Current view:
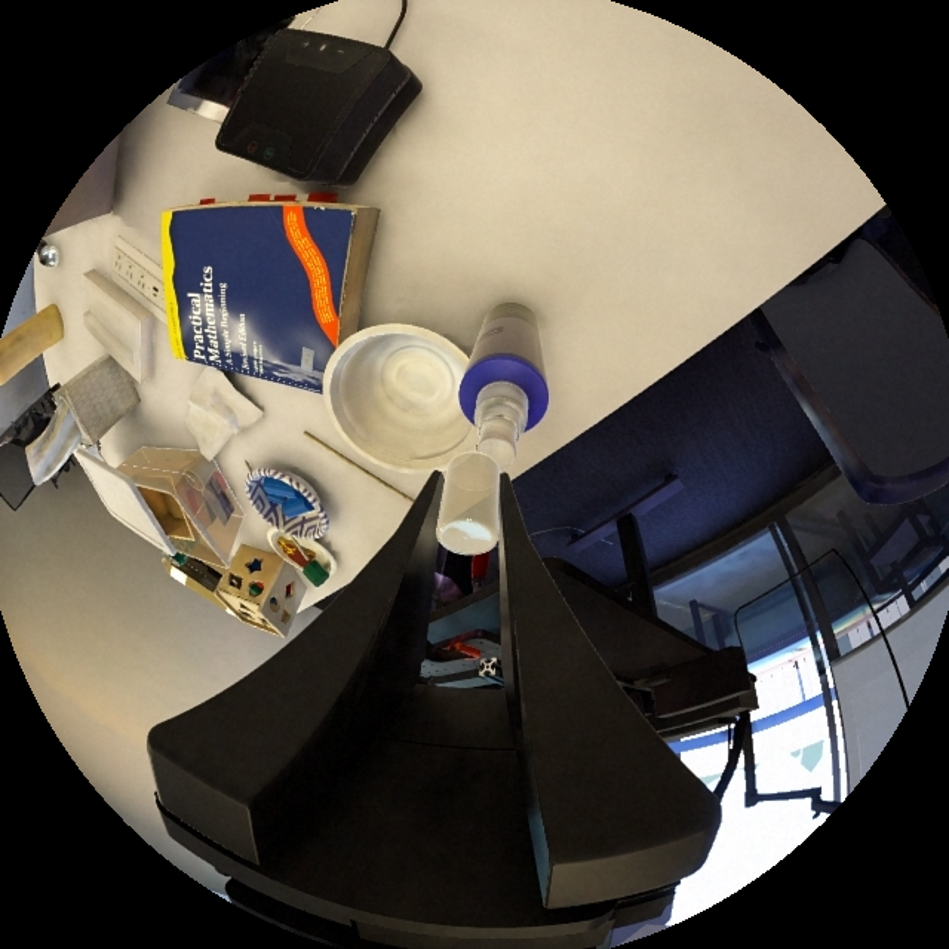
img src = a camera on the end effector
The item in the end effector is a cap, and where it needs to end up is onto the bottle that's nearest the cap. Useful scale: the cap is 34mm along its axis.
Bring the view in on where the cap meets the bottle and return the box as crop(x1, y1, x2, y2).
crop(370, 390, 560, 580)
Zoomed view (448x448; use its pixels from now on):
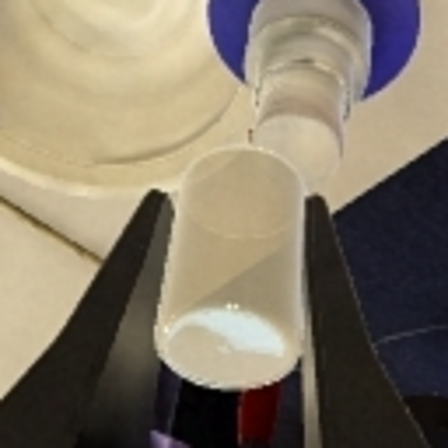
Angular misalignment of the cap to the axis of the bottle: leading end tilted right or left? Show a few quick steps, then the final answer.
Leading end at [242, 194]
30 mm back along its center line: [229, 331]
If it were straight, that would be at [217, 327]
The difference has a component of 12.4 px right
At about 6.76 px/mm, that's 12.4 / 6.76 = 1.8 mm
Its back end leans asin(1.8 / 30) = 3° that way, so its leading end points left
=> left
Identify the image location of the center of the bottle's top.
[295, 154]
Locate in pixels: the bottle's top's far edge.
[288, 189]
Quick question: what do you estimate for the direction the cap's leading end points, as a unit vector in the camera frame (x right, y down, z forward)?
[0.07, -0.68, 0.73]
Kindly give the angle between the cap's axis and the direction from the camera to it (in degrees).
43
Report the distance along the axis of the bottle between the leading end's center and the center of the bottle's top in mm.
12.6 mm
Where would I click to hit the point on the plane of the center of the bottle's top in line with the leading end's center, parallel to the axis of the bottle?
[251, 149]
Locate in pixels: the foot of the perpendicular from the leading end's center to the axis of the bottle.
[289, 199]
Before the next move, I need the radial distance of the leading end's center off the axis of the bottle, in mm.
8.2
